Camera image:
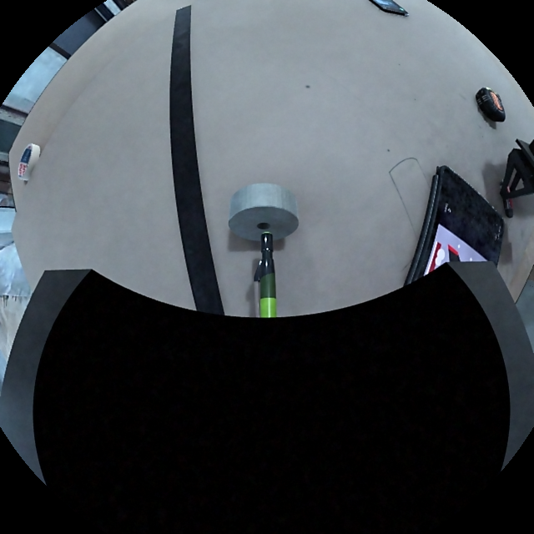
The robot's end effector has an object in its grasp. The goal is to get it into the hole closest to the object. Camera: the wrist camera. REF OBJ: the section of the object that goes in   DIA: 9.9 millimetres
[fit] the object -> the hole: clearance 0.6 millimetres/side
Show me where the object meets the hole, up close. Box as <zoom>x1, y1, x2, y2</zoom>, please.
<zoom>210, 190, 310, 290</zoom>
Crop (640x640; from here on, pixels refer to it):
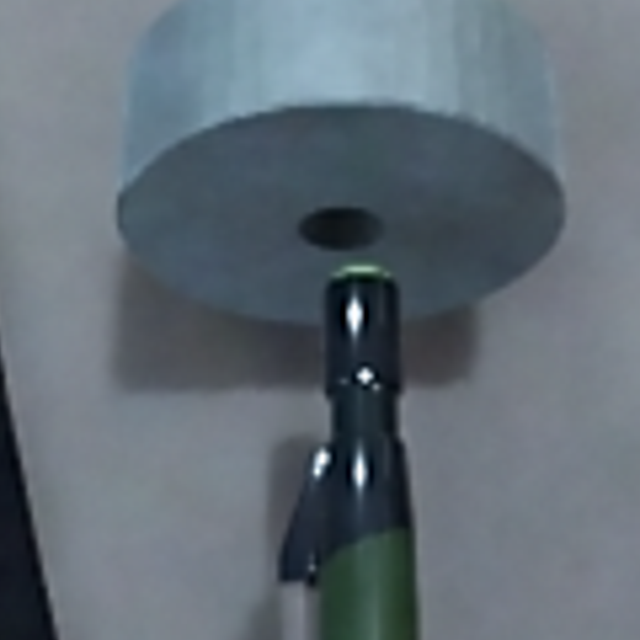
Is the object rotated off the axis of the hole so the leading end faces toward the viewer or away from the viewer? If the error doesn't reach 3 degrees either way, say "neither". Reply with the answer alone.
neither
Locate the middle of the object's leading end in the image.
(361, 277)
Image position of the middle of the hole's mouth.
(341, 229)
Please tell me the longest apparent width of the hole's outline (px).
89
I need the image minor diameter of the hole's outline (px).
44
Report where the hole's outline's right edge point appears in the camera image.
(386, 228)
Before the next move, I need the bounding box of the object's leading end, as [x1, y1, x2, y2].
[328, 261, 393, 292]
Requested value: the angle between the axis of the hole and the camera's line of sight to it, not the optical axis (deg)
60
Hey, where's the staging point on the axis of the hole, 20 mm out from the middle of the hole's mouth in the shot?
(343, 374)
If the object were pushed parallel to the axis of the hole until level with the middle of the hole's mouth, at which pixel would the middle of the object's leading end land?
(360, 228)
